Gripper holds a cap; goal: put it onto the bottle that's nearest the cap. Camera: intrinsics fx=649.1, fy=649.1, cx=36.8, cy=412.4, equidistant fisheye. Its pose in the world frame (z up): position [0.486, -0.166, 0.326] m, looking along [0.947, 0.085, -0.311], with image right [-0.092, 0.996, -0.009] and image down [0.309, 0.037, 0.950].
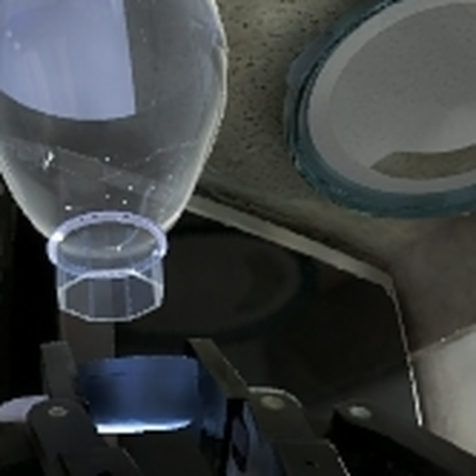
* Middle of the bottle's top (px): (110, 298)
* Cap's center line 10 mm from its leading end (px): (134, 404)
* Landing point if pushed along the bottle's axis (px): (129, 318)
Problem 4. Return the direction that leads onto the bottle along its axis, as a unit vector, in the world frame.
[0.00, 0.00, -1.00]
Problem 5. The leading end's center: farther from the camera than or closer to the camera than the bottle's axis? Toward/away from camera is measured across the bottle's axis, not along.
Farther
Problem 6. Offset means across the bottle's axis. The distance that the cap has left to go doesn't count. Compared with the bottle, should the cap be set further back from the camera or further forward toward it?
Further forward
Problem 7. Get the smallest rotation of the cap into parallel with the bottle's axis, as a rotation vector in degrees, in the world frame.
[5, -14, 0]
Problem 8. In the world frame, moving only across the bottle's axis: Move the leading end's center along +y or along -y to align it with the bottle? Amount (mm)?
7.0 mm -y
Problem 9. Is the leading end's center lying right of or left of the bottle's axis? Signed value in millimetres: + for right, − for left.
+4.5
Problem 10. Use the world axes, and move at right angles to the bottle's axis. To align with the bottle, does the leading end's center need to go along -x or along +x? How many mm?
10.1 mm -x
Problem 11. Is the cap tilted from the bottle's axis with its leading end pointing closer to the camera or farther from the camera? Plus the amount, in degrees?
14.9° closer
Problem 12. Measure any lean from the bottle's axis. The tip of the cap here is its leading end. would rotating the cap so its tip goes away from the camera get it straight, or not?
yes
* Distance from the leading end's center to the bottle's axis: 12.3 mm
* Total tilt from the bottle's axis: 14.9°
